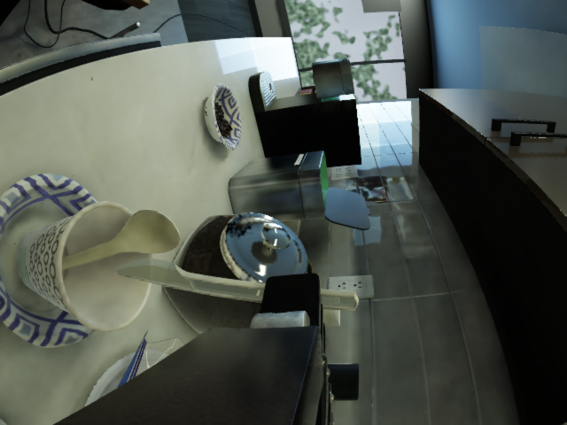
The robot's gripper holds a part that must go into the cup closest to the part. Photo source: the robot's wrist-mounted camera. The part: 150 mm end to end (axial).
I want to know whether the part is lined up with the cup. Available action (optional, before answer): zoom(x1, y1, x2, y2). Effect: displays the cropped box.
zoom(0, 200, 210, 410)
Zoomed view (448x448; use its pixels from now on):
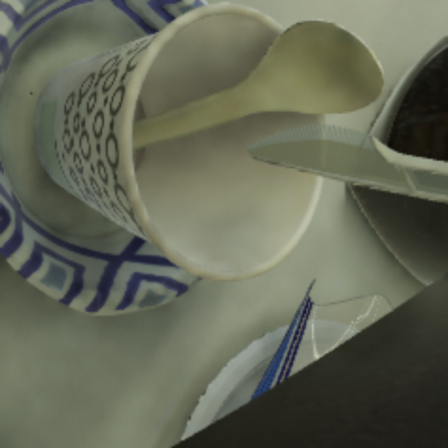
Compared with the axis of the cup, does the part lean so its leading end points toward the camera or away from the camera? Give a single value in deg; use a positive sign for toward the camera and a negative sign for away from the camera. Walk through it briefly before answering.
If it were straight, the part would be seen about 41° from end-on
It's seen about 36° from end-on
Its rear end leans 41 - 36 = 5° toward the camera, so its leading end points away from the camera
Answer: -5
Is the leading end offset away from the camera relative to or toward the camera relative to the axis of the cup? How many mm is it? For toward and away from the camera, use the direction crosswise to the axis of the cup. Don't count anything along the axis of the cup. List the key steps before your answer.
Leading end at (247, 151), cup at (240, 144)
Gap along the axis ≈ 3.2 mm
Pushed straight in, it lands at (241, 150)
Its miss has a component of 1.1 px away from the camera
Scale that way ≈ 2.28 px/mm
Offset = 1.1 / 2.28 = 0.5 mm
Answer: away, 0.5 mm
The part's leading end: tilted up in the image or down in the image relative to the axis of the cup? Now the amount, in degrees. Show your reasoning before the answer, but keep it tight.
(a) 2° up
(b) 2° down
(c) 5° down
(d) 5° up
Leading end at (247, 151)
50 mm back along its center line: (356, 176)
If it were straight, that would be at (369, 158)
The difference has a component of 17.9 px down in the image
At about 3.79 px/mm, that's 17.9 / 3.79 = 4.7 mm
Its rear end leans asin(4.7 / 50) = 5° that way, so its leading end points up in the image
Answer: d
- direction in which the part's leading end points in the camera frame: [-0.94, 0.00, 0.35]
